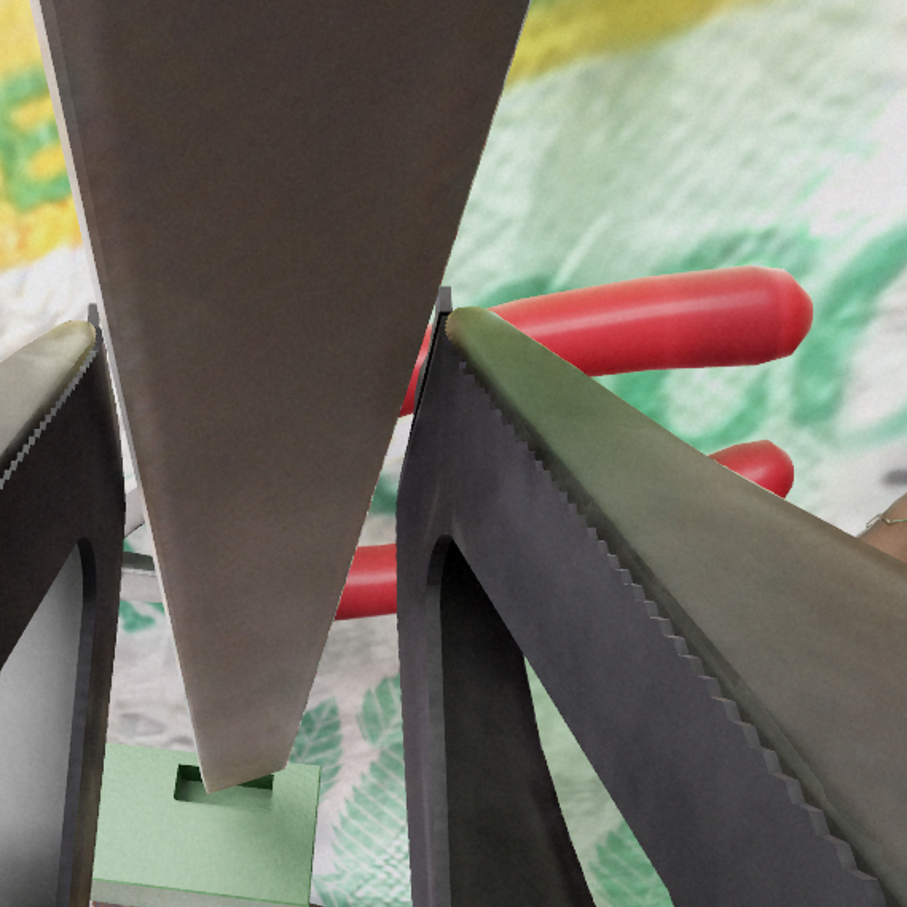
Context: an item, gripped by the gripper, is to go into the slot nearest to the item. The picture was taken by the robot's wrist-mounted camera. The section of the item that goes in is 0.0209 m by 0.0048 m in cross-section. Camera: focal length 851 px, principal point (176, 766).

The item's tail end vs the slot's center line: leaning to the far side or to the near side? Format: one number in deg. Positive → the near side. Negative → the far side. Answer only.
7

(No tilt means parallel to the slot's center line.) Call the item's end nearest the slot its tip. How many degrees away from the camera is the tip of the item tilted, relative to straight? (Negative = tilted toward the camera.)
7°

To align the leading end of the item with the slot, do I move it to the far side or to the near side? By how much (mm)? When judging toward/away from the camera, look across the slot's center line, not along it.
4.6 mm to the far side

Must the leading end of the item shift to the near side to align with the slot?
No

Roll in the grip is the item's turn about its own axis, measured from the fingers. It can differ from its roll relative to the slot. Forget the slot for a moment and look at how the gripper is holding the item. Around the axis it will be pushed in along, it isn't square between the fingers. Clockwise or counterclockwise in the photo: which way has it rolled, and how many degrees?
counterclockwise, 19 degrees

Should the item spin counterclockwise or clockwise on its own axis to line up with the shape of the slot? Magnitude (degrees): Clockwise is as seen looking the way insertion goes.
25° clockwise

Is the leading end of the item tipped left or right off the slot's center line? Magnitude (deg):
0°

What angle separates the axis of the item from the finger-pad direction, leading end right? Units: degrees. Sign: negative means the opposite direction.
0

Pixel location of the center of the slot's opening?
(223, 787)

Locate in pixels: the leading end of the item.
(244, 773)

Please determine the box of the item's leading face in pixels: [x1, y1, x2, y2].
[201, 751, 287, 795]

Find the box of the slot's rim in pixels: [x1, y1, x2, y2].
[172, 763, 274, 811]

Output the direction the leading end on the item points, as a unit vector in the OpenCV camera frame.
[0.07, 0.22, 0.97]

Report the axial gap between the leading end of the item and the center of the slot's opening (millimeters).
24.6

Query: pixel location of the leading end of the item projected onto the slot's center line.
(222, 756)

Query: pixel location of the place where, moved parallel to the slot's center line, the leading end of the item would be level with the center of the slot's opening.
(243, 803)

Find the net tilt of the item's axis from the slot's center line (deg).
7
